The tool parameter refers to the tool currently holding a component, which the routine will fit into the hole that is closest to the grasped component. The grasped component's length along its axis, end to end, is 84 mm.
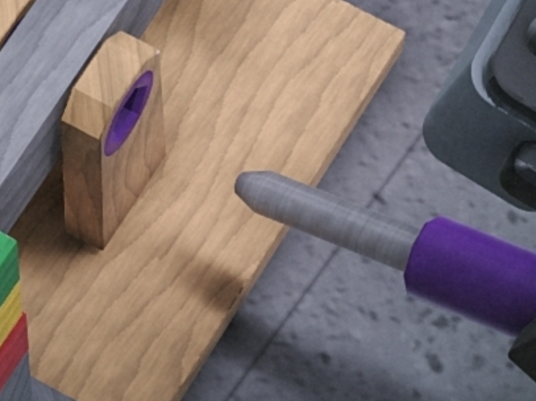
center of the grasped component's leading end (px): (238, 182)
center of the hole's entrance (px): (127, 112)
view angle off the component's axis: 69 degrees
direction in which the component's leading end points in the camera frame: [-0.86, -0.33, 0.39]
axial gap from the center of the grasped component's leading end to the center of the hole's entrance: 21.7 mm
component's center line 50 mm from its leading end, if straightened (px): (489, 314)
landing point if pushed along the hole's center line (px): (132, 126)
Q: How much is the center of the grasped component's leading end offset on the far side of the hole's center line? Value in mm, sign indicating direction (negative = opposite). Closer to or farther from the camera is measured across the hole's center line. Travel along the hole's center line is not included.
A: 8.2
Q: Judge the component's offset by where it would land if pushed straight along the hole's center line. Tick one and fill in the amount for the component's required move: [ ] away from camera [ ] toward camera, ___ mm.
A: Toward camera, 8.2 mm
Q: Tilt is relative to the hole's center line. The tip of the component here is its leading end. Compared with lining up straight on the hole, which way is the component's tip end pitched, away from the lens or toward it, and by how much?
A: Away from the lens, 9°
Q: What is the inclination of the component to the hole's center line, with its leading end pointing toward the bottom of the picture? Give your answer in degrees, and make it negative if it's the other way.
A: 6
